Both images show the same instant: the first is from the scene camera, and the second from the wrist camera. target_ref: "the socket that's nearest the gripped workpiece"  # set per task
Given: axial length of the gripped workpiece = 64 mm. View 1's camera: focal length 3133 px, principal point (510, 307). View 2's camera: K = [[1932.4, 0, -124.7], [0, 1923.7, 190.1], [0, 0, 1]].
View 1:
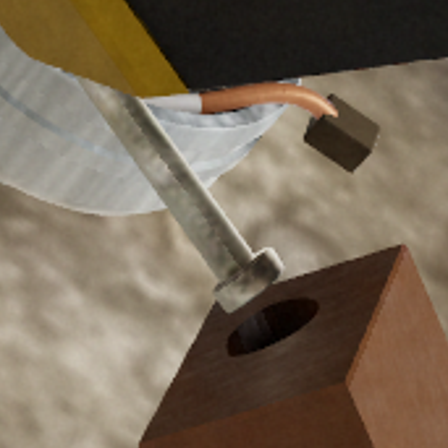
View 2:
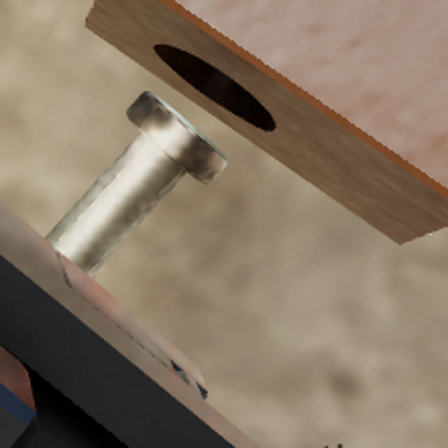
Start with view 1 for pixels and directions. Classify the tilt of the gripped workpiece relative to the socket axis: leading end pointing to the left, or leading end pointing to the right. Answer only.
Right
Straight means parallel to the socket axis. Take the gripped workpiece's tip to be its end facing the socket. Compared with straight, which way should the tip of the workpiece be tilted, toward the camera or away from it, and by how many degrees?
Away from the camera, 11°
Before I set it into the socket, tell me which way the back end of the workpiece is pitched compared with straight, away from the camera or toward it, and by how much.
Away from the camera by 11°
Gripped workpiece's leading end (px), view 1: (258, 290)
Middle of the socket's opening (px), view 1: (272, 324)
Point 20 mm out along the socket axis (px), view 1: (197, 156)
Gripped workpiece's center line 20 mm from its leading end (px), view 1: (145, 134)
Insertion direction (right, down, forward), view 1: [0.36, 0.87, 0.34]
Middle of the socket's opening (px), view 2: (215, 85)
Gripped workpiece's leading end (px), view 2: (189, 123)
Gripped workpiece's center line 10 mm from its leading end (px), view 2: (111, 209)
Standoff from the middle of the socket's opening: 4.1 mm
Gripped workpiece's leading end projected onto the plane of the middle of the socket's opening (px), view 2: (216, 85)
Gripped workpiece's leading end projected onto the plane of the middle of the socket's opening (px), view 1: (273, 324)
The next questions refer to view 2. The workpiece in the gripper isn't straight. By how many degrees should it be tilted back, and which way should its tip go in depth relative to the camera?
15°, tip away from the camera
